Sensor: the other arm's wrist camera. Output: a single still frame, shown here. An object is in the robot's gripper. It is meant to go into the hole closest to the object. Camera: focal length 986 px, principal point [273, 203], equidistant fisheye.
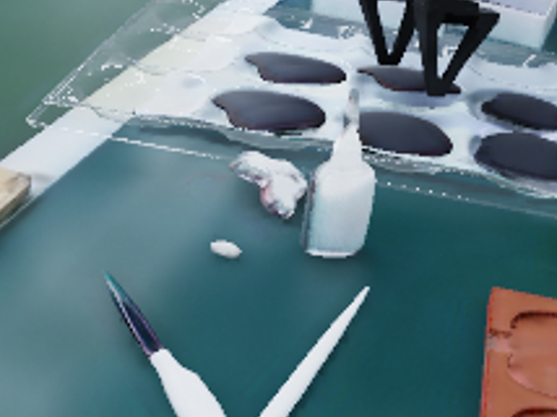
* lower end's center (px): [408, 81]
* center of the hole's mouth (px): [409, 85]
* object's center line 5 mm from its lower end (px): [409, 75]
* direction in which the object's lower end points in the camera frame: [-0.13, 0.93, 0.34]
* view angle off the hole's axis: 70°
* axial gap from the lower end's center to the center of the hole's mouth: 7.6 mm
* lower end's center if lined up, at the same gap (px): [410, 77]
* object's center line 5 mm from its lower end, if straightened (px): [409, 76]
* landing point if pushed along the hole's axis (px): [406, 90]

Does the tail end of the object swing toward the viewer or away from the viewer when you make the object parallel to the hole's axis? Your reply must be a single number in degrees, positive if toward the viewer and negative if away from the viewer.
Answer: 8

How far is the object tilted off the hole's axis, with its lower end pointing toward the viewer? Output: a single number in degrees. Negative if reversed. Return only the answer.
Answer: 8

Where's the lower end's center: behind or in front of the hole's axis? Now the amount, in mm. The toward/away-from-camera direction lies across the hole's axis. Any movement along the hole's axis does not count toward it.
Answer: Unclear from this view: probably between 25.0 mm in front and 1.0 mm behind. I'd look again from closer, or from another side.
